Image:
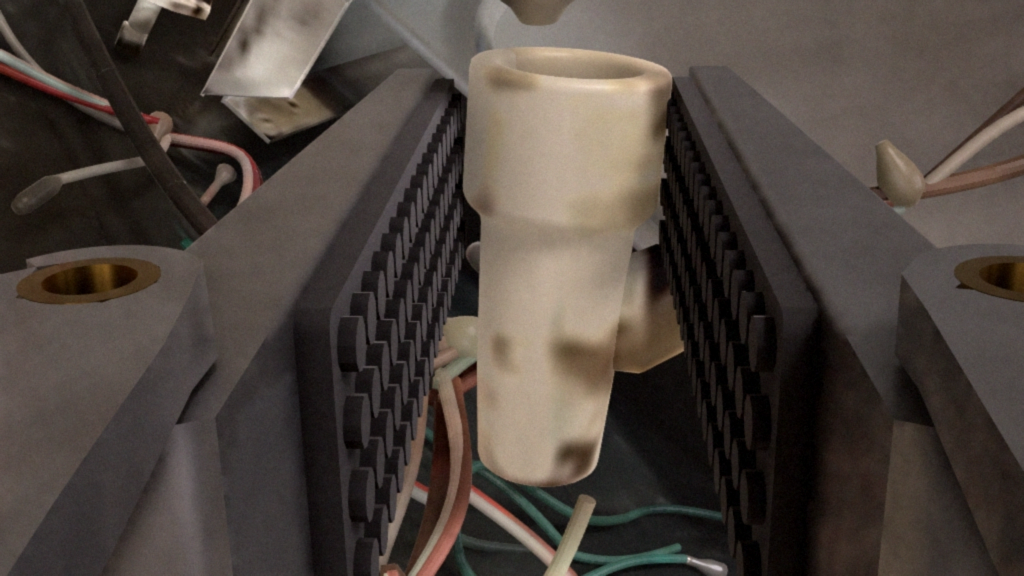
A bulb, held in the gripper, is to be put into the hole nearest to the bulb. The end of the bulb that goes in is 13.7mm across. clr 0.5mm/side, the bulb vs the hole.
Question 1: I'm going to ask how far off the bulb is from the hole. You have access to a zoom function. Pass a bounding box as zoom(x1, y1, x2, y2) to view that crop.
zoom(320, 0, 660, 340)
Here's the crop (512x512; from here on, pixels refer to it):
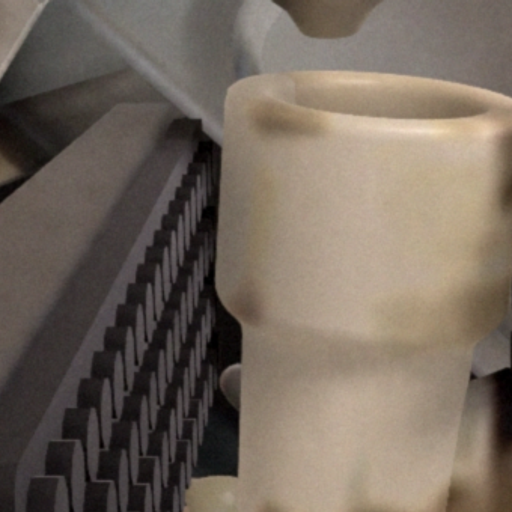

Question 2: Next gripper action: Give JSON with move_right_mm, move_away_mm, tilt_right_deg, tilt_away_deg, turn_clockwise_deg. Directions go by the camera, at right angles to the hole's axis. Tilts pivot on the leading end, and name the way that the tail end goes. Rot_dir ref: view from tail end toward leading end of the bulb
{"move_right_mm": 3.7, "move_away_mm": 4.2, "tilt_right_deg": 5, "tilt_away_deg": 9, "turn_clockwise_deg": 0}
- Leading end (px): (329, 32)
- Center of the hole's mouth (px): (378, 95)
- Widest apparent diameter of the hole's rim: 218 px
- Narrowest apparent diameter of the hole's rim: 37 px
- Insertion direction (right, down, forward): [-0.07, 0.93, 0.35]
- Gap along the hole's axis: 4.6 mm
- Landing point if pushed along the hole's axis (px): (324, 101)
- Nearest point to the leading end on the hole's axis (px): (384, 28)
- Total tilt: 11°
